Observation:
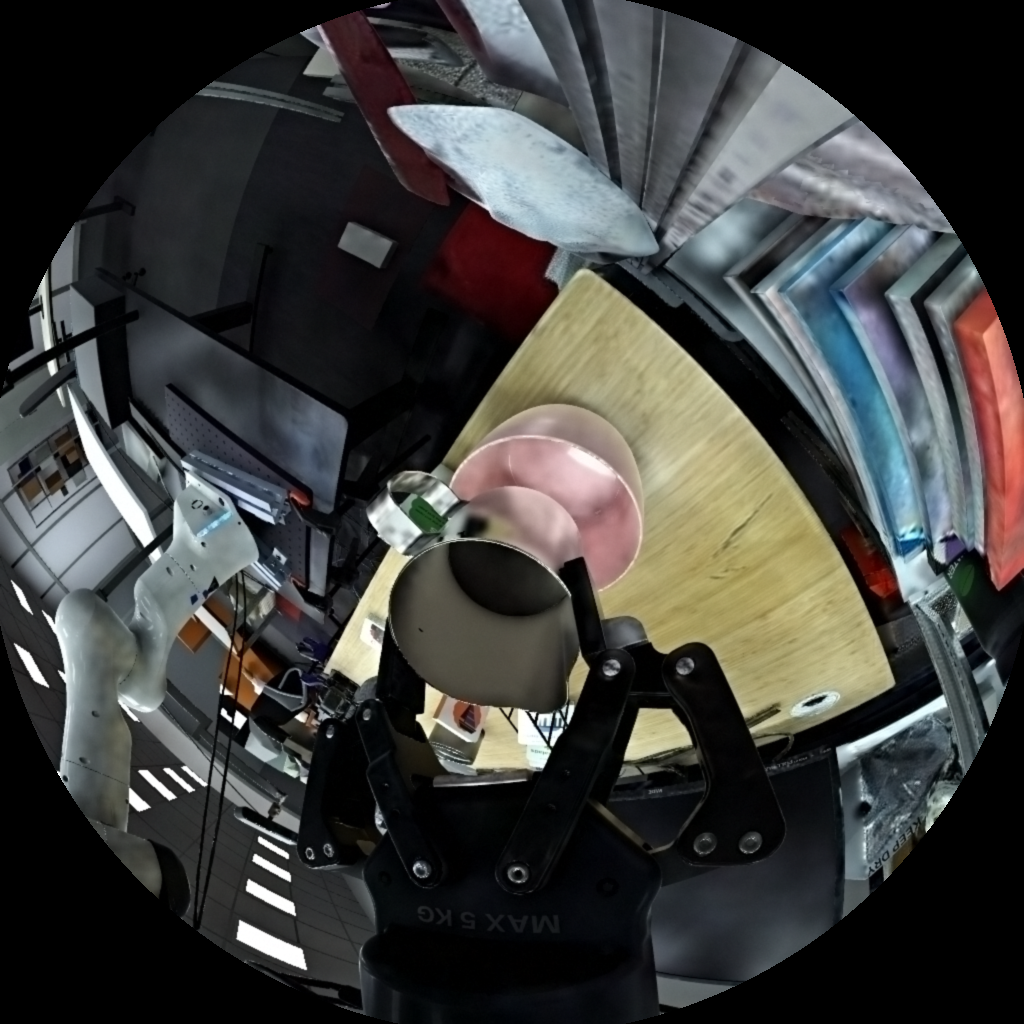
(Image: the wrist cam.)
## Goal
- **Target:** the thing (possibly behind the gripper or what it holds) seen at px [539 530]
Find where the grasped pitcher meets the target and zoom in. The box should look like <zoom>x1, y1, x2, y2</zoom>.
<zoom>340, 430, 760, 850</zoom>
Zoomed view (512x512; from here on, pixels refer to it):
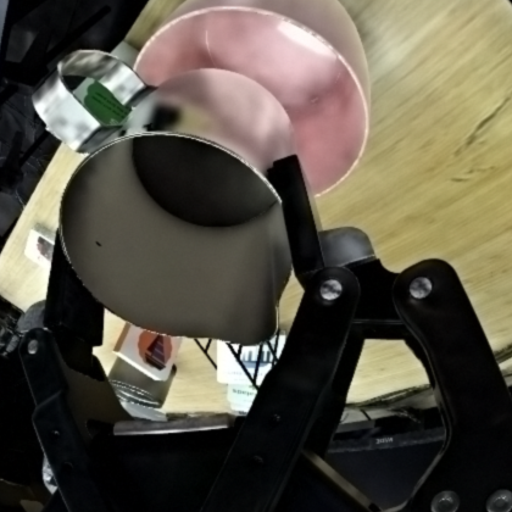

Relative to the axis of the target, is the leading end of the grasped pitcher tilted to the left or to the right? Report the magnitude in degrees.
Left, 1.1°

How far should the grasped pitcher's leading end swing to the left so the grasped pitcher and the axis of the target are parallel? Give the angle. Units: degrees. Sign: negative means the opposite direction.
-1.1

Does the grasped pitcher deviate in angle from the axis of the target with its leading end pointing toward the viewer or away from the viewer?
Away

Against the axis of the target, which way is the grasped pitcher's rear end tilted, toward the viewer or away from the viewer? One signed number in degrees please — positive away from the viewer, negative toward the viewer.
-24.7

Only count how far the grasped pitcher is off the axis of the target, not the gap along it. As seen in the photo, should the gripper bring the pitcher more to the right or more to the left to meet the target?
It should bring it more to the right.

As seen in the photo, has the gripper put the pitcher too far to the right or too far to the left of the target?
It has put it too far to the left.
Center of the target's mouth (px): (243, 122)
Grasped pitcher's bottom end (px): (211, 153)
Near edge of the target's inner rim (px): (286, 21)
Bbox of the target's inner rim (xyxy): [133, 10, 364, 204]
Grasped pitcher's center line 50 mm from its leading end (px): (191, 199)
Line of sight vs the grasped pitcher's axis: 20.6°
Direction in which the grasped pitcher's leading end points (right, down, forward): [0.14, -0.21, 0.97]
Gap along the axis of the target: 29.8 mm
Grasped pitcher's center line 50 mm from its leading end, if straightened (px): (172, 238)
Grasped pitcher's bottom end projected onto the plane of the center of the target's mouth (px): (228, 114)
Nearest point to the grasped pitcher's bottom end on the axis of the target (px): (228, 161)
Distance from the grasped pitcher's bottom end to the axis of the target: 8.5 mm
